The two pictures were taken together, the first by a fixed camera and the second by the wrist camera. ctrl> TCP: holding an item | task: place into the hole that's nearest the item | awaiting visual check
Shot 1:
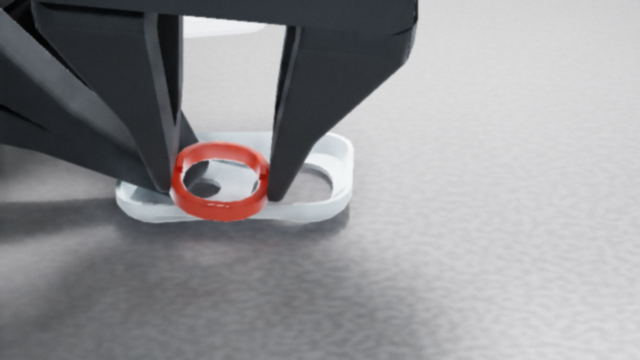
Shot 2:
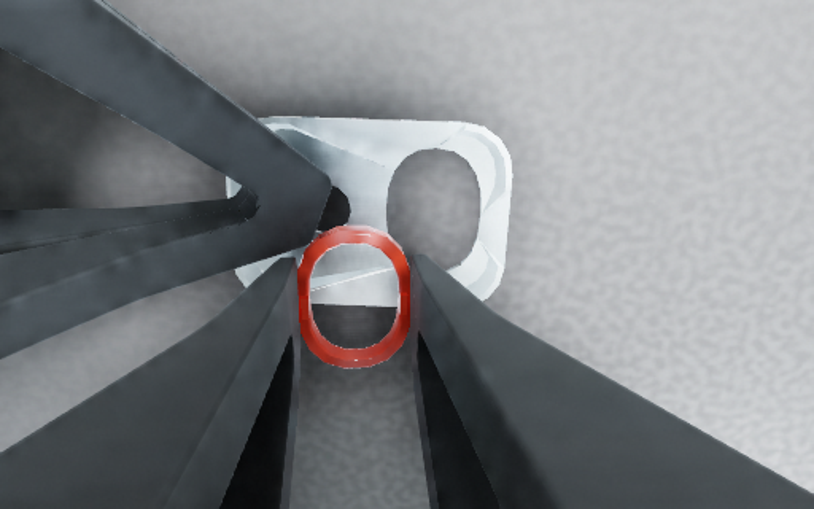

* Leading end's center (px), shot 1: [220, 187]
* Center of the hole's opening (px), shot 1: [236, 168]
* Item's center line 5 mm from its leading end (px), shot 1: [221, 168]
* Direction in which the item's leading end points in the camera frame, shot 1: [-0.10, 0.85, 0.51]
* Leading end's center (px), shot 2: [354, 294]
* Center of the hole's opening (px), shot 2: [367, 217]
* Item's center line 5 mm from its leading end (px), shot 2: [354, 305]
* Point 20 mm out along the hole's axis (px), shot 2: [356, 248]
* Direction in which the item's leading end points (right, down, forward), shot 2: [-0.10, -0.35, 0.93]
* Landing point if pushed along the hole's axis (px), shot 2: [356, 288]
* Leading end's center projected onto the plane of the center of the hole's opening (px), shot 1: [221, 199]
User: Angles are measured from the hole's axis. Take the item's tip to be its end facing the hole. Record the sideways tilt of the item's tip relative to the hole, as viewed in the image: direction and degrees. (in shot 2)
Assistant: Left, 7°
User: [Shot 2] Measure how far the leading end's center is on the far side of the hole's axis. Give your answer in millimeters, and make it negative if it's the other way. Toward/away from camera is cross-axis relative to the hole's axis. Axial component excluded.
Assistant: +15
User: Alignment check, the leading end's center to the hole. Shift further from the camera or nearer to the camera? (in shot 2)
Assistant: Nearer
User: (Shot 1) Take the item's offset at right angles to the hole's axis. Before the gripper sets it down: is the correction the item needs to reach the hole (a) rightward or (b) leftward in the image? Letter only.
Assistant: a
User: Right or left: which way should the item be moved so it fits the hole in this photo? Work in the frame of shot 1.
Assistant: right
